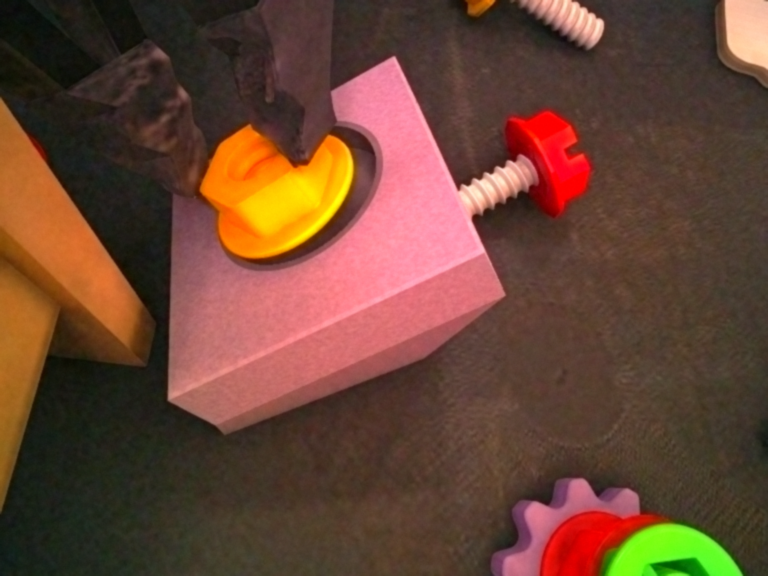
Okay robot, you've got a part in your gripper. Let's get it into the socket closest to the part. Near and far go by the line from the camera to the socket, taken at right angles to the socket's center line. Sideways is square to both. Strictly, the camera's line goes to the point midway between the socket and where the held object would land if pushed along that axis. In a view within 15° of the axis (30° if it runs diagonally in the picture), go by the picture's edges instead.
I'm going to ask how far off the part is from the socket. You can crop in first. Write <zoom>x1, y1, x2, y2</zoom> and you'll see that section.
<zoom>150, 20, 470, 340</zoom>
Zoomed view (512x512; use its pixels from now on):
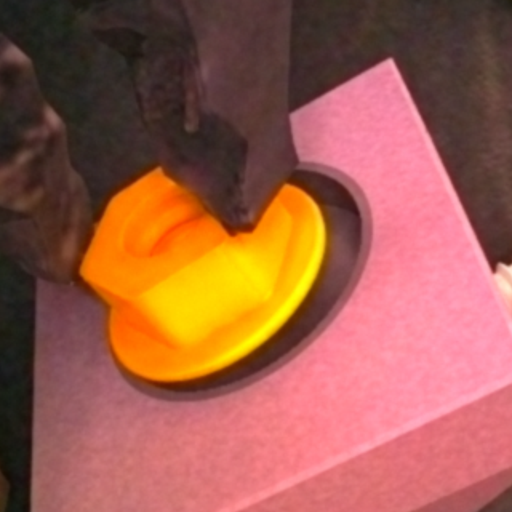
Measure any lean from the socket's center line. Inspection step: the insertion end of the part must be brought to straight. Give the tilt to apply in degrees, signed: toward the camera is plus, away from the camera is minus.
-2°
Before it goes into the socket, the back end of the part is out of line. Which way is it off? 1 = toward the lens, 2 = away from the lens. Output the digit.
2
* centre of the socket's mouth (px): (235, 273)
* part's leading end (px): (218, 281)
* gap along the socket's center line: 3.2 mm
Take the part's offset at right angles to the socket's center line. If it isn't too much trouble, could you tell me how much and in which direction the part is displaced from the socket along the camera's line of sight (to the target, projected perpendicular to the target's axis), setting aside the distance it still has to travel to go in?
3.3 mm toward the camera
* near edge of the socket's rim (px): (296, 345)
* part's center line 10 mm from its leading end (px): (176, 232)
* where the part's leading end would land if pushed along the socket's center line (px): (230, 296)
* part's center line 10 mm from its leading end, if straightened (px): (176, 233)
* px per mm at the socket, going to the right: 7.0
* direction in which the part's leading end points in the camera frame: [0.42, 0.52, 0.74]
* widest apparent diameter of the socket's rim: 281 px
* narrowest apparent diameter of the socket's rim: 171 px
